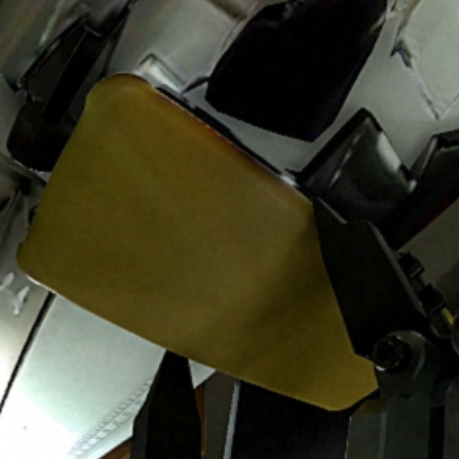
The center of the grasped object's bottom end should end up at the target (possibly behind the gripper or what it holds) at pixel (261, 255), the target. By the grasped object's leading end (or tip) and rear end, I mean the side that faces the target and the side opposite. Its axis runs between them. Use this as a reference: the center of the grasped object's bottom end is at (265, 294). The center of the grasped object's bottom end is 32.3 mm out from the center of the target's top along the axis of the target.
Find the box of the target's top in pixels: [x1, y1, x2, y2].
[63, 77, 417, 355]
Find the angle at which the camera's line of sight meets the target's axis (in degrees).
38°
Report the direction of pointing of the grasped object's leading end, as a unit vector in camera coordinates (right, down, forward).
[-0.07, -0.55, 0.83]
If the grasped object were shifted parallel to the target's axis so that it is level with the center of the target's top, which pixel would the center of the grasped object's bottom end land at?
(256, 243)
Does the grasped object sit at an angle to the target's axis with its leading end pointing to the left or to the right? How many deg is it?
right, 1°
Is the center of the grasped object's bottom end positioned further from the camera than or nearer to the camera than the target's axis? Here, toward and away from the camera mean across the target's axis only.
nearer
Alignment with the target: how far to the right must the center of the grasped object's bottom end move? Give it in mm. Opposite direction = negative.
0.9
